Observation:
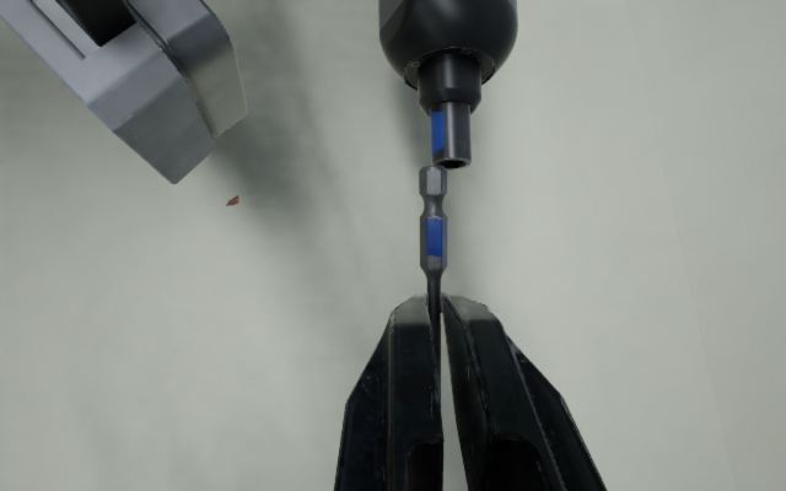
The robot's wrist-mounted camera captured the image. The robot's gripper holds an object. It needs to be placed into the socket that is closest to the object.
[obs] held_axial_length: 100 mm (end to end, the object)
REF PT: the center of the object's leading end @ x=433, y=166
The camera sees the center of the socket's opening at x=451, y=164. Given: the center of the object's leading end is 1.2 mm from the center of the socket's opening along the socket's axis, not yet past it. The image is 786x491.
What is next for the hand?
Swing the object's rear end 13.1° to the near side, pivoting on its leading end. Move the object 4.7 mm right and 3.5 mm to the far side. Then push it straight in.
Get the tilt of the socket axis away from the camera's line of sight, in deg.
73.9
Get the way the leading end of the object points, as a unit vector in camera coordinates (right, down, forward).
[-0.02, -0.99, -0.14]
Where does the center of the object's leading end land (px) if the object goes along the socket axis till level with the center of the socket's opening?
x=432, y=161
